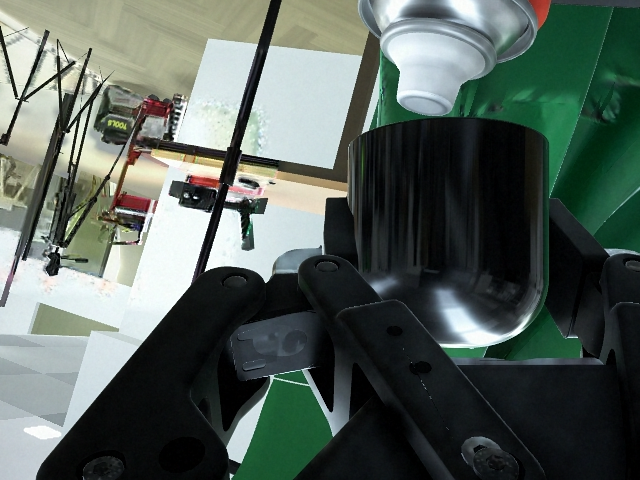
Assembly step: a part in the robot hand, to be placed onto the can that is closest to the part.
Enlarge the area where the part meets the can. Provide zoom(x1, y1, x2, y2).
zoom(280, 20, 640, 380)
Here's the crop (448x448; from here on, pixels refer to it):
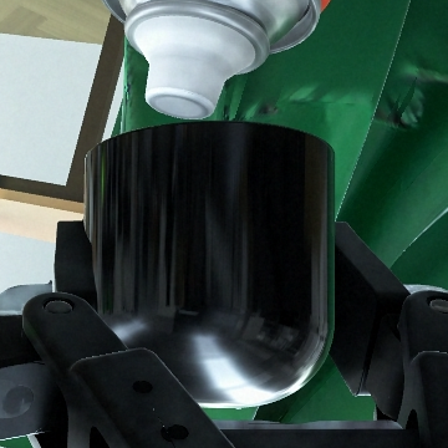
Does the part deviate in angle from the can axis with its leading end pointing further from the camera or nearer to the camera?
Further
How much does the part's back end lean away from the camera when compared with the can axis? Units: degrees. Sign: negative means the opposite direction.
-2
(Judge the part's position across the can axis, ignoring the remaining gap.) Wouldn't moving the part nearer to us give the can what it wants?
Yes
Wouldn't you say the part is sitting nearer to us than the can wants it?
No
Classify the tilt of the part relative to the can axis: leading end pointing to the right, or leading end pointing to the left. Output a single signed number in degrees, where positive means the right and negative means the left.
-13
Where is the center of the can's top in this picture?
(178,107)
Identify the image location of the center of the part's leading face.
(205,162)
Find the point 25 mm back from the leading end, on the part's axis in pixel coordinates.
(204,274)
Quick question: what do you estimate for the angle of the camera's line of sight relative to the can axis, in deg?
70
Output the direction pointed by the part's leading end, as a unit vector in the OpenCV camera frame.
[0.04, -0.99, 0.15]
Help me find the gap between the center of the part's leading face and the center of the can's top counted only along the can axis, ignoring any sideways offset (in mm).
10.3
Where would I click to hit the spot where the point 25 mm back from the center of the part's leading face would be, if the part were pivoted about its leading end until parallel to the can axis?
(178,271)
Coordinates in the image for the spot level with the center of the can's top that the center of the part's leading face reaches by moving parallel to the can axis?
(216,118)
